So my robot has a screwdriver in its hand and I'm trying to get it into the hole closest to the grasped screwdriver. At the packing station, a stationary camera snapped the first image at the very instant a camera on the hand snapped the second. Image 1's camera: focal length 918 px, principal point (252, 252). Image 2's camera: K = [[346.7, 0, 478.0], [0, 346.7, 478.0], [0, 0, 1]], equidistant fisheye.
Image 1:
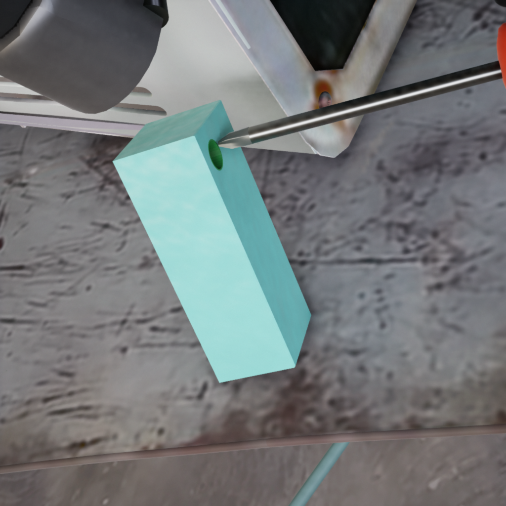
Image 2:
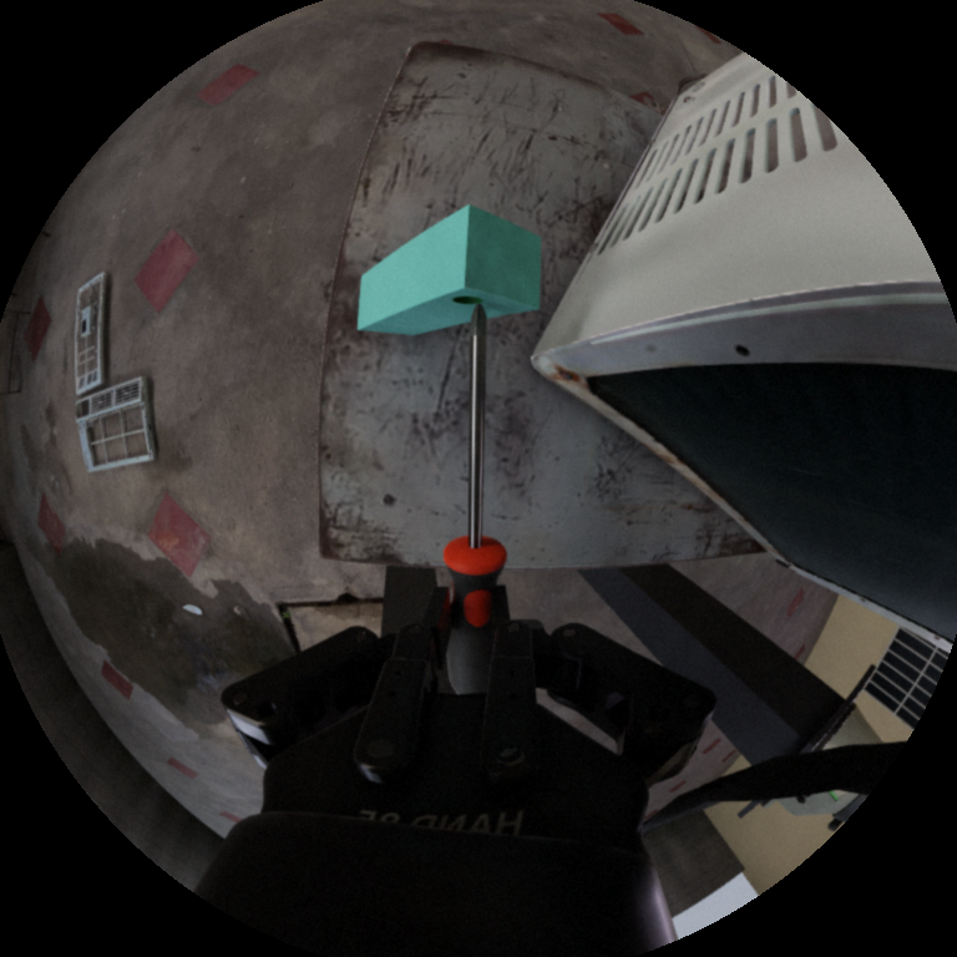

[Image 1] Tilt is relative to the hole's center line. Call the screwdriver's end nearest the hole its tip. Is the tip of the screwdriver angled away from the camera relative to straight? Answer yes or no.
no

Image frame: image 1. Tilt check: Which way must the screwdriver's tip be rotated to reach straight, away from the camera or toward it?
The tip must be rotated 6.1° away from the camera.

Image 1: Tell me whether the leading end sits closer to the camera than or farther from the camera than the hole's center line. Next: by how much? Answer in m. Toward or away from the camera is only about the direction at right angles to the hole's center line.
Farther, 0.003 m

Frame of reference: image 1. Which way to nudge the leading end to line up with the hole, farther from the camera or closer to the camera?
Closer

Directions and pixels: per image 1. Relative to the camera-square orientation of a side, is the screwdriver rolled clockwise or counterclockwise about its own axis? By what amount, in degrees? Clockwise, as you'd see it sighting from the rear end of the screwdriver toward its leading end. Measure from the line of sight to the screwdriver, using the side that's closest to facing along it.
Counterclockwise, 29.2 degrees

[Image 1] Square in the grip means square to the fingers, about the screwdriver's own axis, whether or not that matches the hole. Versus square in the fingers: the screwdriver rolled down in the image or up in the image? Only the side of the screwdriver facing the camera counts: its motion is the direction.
Up

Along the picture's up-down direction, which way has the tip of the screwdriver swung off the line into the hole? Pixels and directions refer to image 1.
Upward

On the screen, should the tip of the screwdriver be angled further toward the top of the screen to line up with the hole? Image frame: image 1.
No
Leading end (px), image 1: (218, 144)
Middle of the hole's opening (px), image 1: (215, 154)
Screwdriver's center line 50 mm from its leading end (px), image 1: (358, 106)
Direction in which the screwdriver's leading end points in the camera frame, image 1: [-0.94, 0.22, 0.26]
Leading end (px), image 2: (479, 303)
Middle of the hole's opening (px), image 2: (467, 300)
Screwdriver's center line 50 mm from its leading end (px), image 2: (476, 437)
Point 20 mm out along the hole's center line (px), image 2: (464, 353)
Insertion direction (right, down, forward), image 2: [0.04, -0.97, -0.24]
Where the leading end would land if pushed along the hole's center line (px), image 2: (479, 301)
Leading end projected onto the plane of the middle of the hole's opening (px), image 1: (215, 144)
